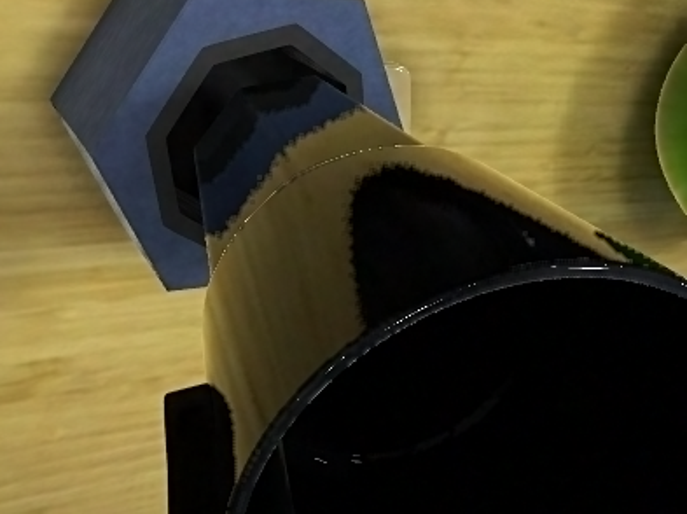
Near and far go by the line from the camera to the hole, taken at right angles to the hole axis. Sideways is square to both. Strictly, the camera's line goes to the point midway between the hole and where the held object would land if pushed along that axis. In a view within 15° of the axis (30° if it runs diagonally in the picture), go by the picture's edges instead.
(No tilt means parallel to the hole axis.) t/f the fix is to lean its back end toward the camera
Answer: false
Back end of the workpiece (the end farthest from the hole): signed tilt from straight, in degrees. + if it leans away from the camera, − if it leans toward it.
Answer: -11.8°
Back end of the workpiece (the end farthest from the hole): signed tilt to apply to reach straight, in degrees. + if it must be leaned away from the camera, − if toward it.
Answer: 11.8°
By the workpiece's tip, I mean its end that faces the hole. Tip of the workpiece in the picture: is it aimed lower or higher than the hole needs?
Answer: higher
